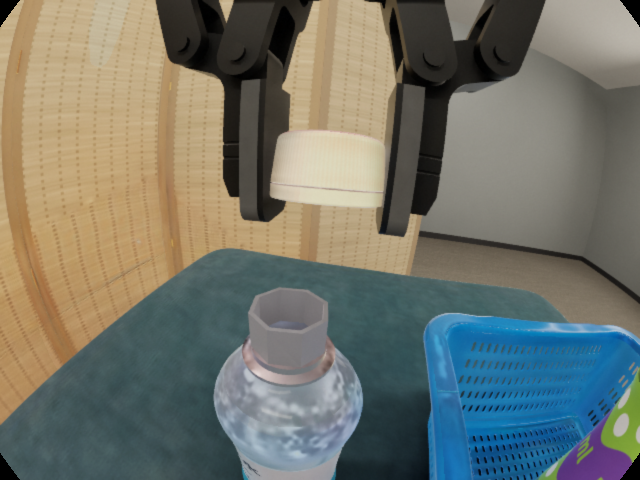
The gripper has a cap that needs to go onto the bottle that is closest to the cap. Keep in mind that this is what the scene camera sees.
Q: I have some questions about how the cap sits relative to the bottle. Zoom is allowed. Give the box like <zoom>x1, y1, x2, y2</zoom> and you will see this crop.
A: <zoom>130, 70, 470, 410</zoom>
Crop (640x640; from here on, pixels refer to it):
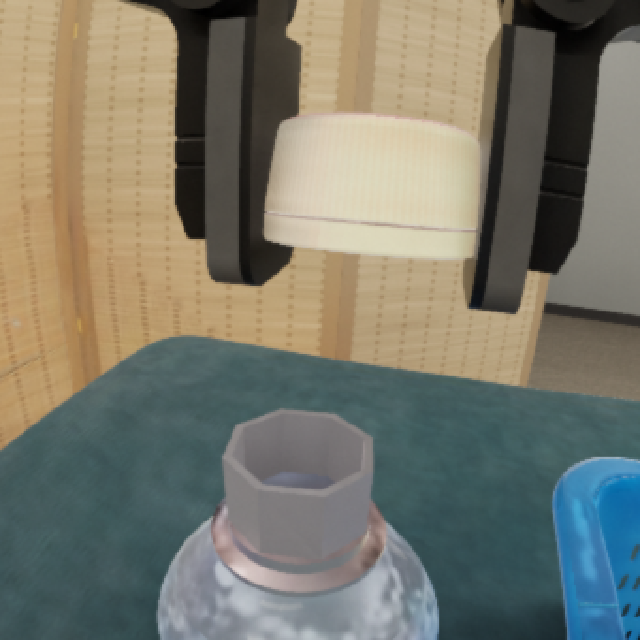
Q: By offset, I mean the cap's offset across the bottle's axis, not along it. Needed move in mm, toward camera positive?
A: 4 mm
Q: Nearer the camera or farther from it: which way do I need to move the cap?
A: Nearer the camera.
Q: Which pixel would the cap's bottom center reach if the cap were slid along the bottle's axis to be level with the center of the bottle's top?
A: [352, 438]
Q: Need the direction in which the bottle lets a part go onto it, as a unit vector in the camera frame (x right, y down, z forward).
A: [-0.08, 0.94, 0.34]
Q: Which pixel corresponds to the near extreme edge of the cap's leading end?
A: [377, 256]
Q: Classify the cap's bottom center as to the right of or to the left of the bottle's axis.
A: Right
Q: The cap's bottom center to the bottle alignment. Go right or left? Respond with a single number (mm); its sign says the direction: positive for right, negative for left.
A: -9
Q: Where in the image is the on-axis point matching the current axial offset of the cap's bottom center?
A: [308, 244]
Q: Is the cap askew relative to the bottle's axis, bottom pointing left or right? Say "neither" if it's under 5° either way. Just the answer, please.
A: neither
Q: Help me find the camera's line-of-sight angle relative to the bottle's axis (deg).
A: 55
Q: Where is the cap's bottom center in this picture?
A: [369, 243]
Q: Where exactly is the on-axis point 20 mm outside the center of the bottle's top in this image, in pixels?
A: [304, 334]
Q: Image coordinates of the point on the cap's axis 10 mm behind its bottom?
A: [375, 175]
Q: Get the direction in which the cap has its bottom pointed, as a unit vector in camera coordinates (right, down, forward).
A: [-0.08, 0.97, 0.24]
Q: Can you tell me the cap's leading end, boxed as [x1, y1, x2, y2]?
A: [263, 232, 476, 259]
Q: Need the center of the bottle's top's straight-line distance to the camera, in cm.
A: 8.3 cm
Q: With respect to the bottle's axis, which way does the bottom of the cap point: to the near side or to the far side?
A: Near side
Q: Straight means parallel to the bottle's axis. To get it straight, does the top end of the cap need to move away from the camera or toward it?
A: Toward
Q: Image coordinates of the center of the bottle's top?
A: [300, 447]
